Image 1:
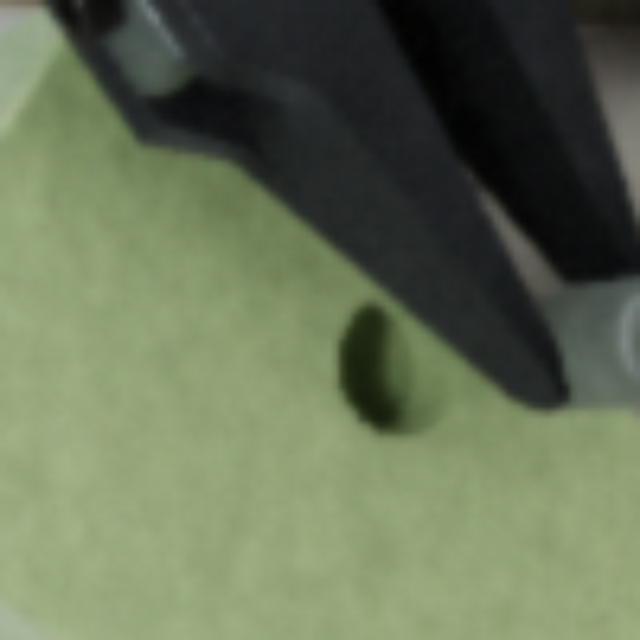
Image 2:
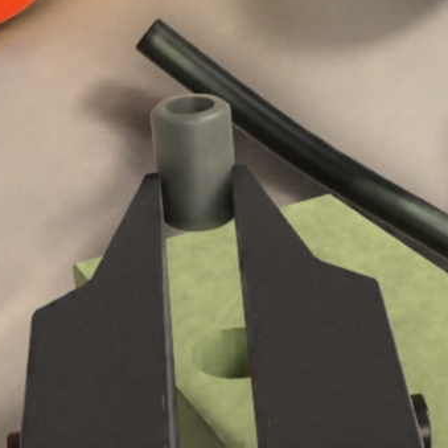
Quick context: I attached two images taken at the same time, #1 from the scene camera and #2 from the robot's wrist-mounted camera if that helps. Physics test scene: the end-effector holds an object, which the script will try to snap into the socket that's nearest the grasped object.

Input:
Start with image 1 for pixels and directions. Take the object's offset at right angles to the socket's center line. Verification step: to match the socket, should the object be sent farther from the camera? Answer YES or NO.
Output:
NO
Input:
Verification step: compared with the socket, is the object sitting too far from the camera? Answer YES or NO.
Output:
YES
